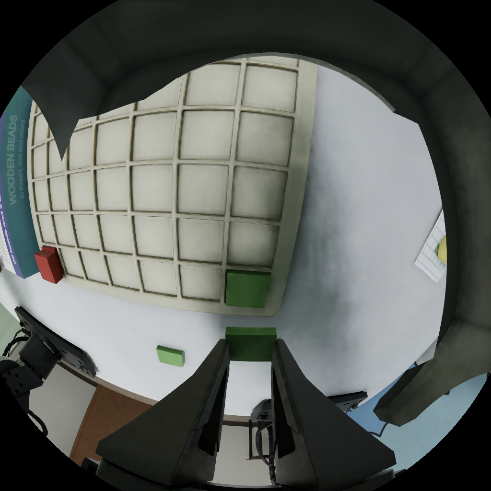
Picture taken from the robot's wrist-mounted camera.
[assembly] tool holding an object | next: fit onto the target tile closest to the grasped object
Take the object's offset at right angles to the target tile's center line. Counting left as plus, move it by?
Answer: 1.3 mm
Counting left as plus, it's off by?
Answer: -1.3 mm
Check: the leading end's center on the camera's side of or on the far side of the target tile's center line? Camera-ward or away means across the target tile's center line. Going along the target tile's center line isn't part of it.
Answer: Far side
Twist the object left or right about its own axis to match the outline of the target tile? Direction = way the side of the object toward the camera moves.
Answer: Right
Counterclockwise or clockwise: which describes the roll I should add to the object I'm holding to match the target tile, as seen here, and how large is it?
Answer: Clockwise, 6°.
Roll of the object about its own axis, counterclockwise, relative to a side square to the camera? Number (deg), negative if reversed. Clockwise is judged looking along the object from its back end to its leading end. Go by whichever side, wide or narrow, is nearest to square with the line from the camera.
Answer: 1
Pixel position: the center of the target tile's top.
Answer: (247, 292)
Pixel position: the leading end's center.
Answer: (251, 342)
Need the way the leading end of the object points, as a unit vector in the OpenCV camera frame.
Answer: [0.05, -0.40, 0.91]
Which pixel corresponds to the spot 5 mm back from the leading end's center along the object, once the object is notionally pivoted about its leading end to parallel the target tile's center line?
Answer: (251, 349)
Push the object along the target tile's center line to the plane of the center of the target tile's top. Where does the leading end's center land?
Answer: (249, 309)
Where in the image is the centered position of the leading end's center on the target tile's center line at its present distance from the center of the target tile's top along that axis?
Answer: (248, 324)
